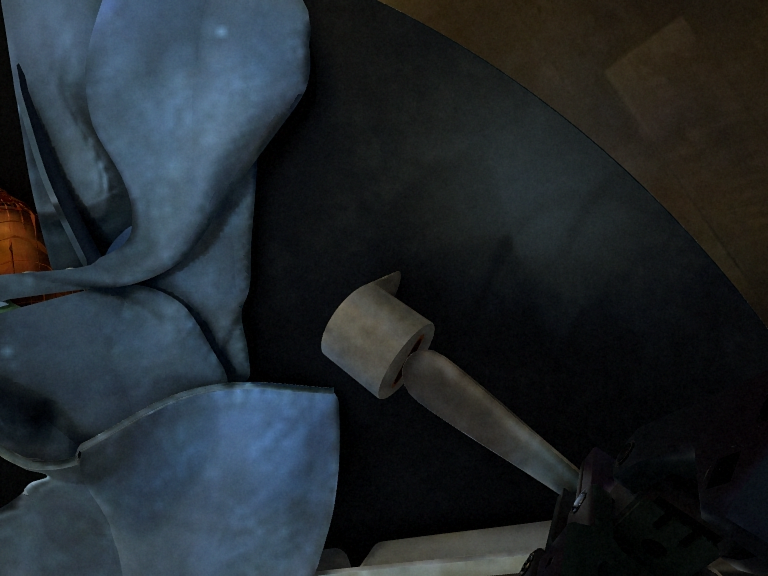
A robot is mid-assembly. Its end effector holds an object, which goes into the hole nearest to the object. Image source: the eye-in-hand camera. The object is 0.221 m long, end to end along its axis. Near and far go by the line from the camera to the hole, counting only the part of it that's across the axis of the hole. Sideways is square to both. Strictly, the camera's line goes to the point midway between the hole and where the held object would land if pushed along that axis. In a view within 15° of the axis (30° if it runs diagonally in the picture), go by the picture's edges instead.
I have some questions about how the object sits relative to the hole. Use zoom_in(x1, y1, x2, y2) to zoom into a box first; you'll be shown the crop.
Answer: zoom_in(330, 270, 560, 500)
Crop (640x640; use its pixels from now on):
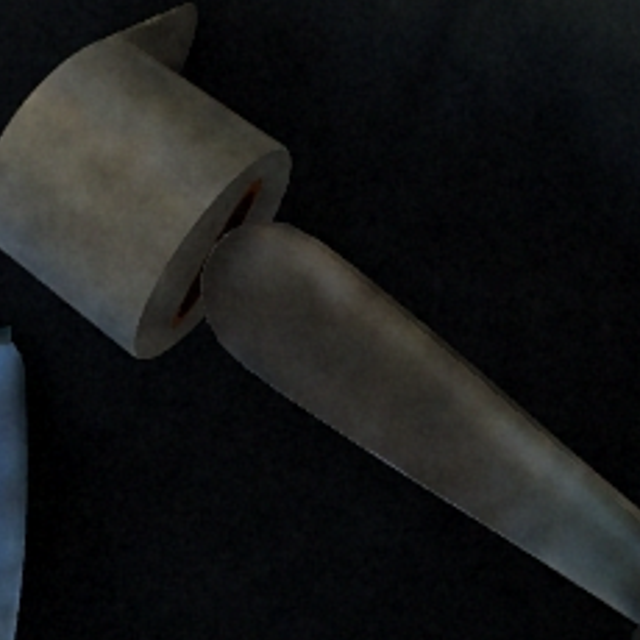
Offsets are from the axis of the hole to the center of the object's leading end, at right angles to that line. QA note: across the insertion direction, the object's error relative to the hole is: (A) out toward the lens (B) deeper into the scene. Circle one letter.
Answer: A
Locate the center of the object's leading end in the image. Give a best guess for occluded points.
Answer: (211, 251)
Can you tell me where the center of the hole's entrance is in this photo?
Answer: (216, 255)
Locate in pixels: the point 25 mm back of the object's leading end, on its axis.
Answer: (358, 362)
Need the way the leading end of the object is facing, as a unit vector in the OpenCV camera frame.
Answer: [-0.76, -0.52, 0.40]
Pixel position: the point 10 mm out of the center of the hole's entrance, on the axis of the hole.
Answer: (271, 296)
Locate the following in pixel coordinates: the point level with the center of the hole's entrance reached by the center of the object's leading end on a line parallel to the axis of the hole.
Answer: (208, 249)
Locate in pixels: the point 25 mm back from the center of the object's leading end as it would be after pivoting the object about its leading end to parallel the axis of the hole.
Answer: (359, 361)
